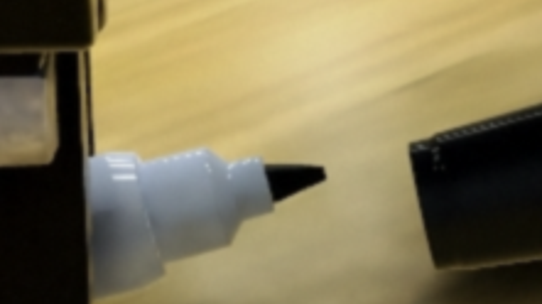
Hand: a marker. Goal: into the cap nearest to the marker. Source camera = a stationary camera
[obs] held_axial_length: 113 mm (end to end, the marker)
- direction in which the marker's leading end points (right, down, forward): [0.97, -0.25, -0.01]
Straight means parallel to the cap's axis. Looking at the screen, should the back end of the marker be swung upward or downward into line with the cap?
upward
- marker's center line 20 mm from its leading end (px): [157, 213]
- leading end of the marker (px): [324, 170]
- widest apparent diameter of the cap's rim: 113 px
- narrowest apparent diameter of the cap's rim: 3 px
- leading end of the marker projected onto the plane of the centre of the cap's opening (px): [409, 152]
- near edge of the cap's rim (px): [420, 209]
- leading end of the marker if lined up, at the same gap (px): [335, 226]
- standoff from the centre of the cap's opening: 1.01 cm
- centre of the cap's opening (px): [421, 207]
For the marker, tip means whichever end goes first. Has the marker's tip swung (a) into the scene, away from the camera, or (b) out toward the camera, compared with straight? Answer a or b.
a
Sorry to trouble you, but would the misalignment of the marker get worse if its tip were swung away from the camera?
Yes
